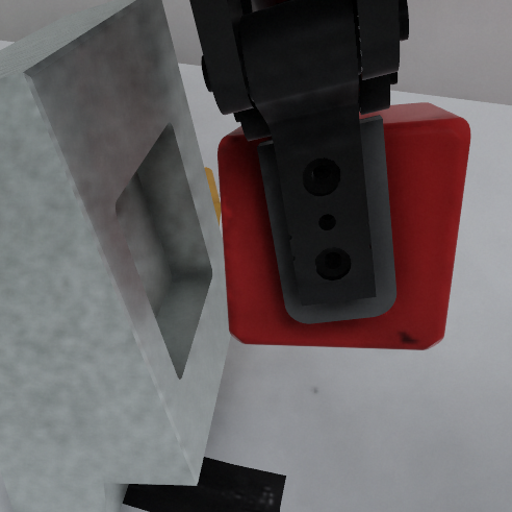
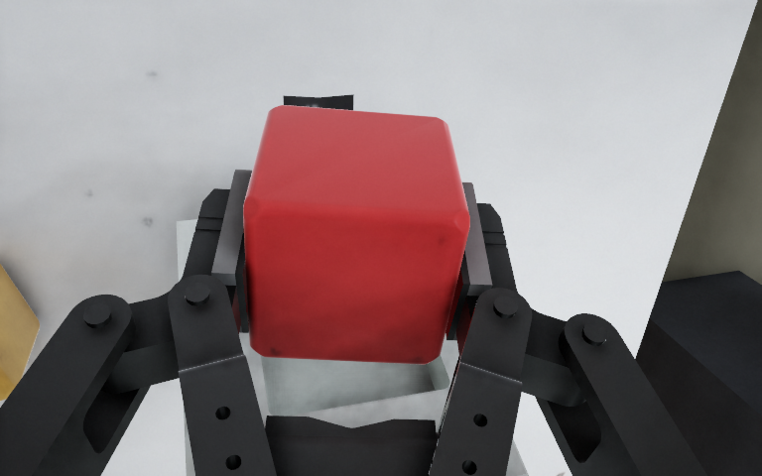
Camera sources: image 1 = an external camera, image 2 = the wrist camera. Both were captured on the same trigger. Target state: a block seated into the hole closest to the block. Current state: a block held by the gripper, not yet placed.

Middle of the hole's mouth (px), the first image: (175, 247)
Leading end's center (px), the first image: (239, 223)
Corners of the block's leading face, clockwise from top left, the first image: (214, 139), (248, 117), (255, 276), (228, 346)
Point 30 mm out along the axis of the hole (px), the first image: (285, 233)
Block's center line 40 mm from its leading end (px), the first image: (404, 218)
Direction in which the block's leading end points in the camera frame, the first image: [-0.96, -0.03, 0.28]
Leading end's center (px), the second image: (346, 299)
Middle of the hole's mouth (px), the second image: (345, 327)
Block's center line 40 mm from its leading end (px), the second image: (357, 180)
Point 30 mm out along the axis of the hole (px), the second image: (352, 261)
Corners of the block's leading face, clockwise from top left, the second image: (271, 242), (423, 251), (438, 368), (249, 360)
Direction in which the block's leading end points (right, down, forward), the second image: [-0.10, 0.78, 0.61]
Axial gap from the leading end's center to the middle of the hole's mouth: 1.85 cm
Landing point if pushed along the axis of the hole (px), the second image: (342, 338)
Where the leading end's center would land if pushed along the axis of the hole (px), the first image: (172, 233)
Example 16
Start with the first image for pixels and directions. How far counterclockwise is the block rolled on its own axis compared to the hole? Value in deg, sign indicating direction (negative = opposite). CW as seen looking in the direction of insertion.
-13.7
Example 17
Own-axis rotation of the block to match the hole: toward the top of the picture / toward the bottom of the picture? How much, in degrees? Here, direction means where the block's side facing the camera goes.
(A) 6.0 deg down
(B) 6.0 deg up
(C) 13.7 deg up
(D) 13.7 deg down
D
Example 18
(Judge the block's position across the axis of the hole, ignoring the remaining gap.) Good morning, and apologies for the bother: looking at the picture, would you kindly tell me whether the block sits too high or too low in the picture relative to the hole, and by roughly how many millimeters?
Too high, by 4.0 mm
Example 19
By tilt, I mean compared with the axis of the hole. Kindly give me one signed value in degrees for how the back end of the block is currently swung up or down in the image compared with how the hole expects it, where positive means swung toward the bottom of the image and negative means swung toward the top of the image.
+6.2°
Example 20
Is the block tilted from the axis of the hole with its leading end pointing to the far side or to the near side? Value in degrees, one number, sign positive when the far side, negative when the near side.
-2.3
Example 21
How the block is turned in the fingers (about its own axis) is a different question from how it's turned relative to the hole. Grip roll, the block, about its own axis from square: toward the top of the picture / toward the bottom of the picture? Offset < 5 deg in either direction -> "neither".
neither
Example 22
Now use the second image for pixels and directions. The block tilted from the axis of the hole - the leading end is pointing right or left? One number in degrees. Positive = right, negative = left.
1.1
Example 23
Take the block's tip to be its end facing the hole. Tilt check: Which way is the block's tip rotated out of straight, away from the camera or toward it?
The tip is rotated 6.5° toward the camera.
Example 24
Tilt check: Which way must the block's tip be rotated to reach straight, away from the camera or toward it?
The tip must be rotated 6.5° away from the camera.
